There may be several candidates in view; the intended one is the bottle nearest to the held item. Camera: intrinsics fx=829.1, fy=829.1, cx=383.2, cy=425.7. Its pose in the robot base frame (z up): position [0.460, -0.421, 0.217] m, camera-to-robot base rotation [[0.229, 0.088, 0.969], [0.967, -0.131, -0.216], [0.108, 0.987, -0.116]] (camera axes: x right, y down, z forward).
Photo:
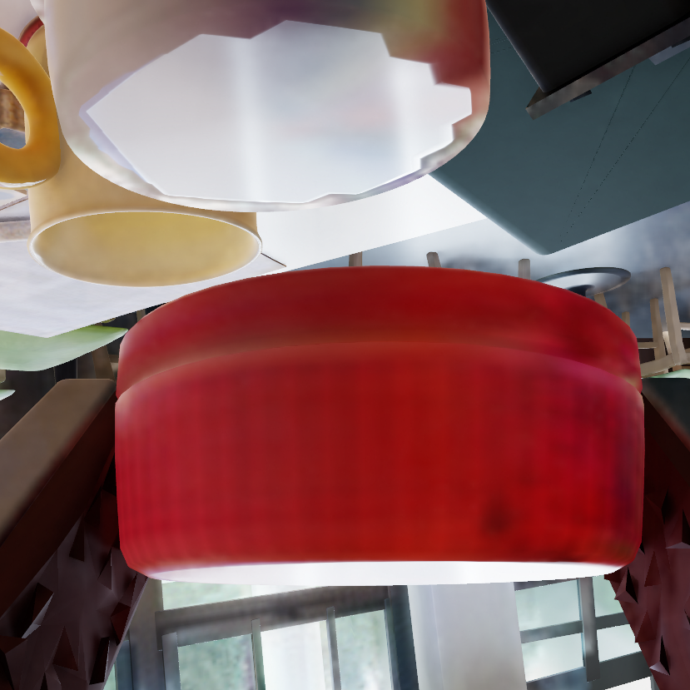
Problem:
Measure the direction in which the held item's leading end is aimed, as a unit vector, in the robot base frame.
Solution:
[0.13, 0.07, -0.99]

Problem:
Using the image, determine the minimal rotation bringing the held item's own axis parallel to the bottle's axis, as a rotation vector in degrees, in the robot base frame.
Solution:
[-4, 8, 0]

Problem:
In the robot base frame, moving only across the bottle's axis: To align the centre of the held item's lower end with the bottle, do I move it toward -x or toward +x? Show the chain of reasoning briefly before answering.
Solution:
Move to the right ≈ -6.1 mm, along [0.26, 0.97, 0.00]
Move further from the camera ≈ -0.2 mm, along [0.97, -0.26, 0.00]
x: -6.1 × 0.26 + -0.2 × 0.97 = -1.8 mm
=> -x

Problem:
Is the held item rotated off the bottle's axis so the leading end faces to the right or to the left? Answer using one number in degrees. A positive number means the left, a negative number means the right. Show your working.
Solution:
Leading end at (379, 366)
10 mm back along its center line: (380, 485)
If it were straight, that would be at (392, 486)
The difference has a component of 12.3 px to the left
At about 12.35 px/mm, that's 12.3 / 12.35 = 1.0 mm
Its back end leans asin(1.0 / 10) = 6° that way, so its leading end points to the right
=> -6

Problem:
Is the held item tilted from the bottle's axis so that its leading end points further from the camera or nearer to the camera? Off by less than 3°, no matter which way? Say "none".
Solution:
further

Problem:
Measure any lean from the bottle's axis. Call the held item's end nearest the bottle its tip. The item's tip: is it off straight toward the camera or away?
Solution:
Away, by 6°.

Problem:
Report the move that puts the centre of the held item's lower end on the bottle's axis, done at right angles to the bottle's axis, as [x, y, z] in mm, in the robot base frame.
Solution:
[-1.7, -5.8, 0.0]

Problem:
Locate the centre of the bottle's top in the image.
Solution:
(281, 131)

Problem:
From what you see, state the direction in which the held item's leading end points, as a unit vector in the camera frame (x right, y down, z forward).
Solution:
[-0.01, -0.97, 0.23]

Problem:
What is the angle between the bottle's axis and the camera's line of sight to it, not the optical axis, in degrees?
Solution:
63°

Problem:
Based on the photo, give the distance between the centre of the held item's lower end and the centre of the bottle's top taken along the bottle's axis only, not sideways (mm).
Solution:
21.0 mm

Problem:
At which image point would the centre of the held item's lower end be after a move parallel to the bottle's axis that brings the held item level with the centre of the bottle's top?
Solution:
(352, 126)
